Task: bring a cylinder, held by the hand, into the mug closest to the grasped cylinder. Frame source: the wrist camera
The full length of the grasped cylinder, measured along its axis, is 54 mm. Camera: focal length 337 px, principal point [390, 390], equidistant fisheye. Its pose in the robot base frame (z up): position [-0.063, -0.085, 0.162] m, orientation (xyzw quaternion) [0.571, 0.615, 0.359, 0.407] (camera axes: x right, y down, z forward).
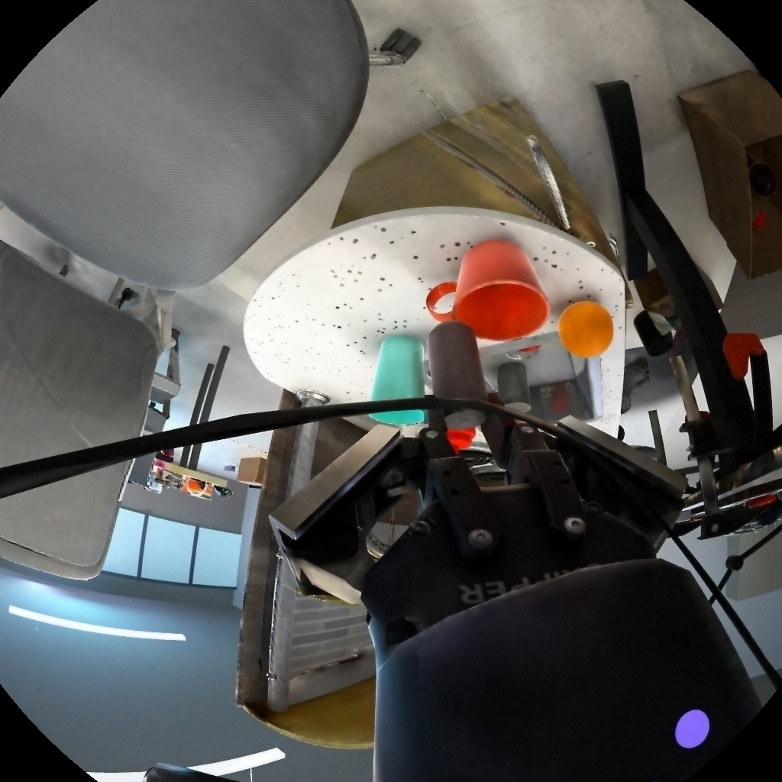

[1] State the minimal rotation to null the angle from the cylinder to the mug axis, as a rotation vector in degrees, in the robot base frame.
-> [7, 6, 0]

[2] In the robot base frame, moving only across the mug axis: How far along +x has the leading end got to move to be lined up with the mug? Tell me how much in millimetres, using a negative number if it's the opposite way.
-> -8.1

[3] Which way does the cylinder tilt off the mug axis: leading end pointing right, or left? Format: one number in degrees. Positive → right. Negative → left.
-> -8

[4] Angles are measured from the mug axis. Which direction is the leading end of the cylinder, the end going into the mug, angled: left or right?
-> left

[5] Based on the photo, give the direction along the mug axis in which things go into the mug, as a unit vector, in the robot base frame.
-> [0.00, 0.00, -1.00]

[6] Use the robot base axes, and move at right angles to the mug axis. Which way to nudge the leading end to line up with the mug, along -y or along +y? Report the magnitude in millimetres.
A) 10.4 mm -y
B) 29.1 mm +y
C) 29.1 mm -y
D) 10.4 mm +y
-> B

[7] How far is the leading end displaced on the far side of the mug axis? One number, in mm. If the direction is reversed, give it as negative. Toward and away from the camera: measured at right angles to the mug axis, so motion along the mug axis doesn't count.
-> +0.3

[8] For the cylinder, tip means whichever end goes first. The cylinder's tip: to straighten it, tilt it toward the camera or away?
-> Toward, by 4°.

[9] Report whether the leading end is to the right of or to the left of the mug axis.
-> left

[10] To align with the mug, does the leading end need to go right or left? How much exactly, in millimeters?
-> 30.3 mm right

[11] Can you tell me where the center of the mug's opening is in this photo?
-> [501, 314]

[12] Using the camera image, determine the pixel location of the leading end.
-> [450, 333]

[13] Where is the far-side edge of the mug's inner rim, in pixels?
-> [500, 340]

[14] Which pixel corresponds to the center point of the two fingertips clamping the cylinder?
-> [459, 407]

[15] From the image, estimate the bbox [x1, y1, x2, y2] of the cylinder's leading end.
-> [428, 319, 471, 346]

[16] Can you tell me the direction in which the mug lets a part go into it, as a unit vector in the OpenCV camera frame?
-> [0.09, -0.91, 0.41]

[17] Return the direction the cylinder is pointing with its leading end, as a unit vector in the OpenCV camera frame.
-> [-0.03, -0.87, 0.50]

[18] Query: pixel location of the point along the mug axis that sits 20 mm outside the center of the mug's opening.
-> [504, 343]

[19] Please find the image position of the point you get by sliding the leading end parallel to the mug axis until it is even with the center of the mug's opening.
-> [450, 316]

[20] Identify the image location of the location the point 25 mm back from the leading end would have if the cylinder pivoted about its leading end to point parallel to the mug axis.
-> [449, 372]
